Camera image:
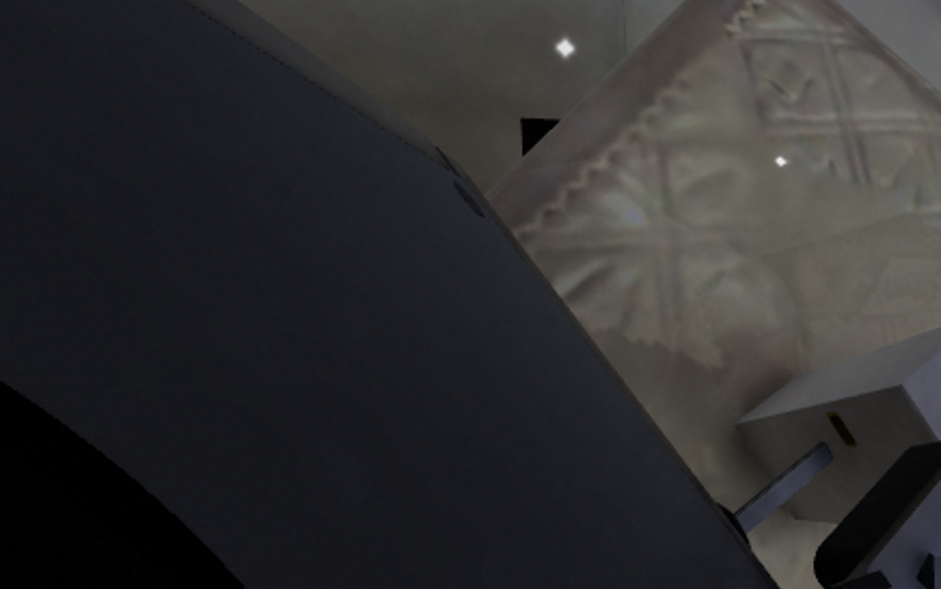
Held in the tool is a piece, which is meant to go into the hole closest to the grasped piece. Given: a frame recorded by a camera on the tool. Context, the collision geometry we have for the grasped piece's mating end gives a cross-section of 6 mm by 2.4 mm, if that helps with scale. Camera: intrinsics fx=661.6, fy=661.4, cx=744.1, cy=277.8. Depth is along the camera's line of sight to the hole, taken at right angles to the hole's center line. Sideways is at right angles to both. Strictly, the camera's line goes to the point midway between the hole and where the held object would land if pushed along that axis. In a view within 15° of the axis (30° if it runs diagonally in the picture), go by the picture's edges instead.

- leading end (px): (828, 449)
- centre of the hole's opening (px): (842, 429)
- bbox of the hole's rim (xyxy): [829, 415, 854, 444]
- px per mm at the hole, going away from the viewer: 1.7
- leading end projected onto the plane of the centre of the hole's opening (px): (841, 438)
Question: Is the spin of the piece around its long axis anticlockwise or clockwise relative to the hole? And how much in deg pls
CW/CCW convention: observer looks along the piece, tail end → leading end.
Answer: Can't tell exactly from this view: probably between 23° clockwise and 20° anticlockwise. I'd look again from closer, or from another side.
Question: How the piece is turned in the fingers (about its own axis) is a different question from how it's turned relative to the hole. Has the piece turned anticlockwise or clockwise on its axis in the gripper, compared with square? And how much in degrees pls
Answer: Hard to tell from this view: somewhere between 33° clockwise and 9° anticlockwise. A closer look or another angle would help.
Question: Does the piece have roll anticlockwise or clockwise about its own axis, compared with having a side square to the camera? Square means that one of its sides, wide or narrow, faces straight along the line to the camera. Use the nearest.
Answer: clockwise
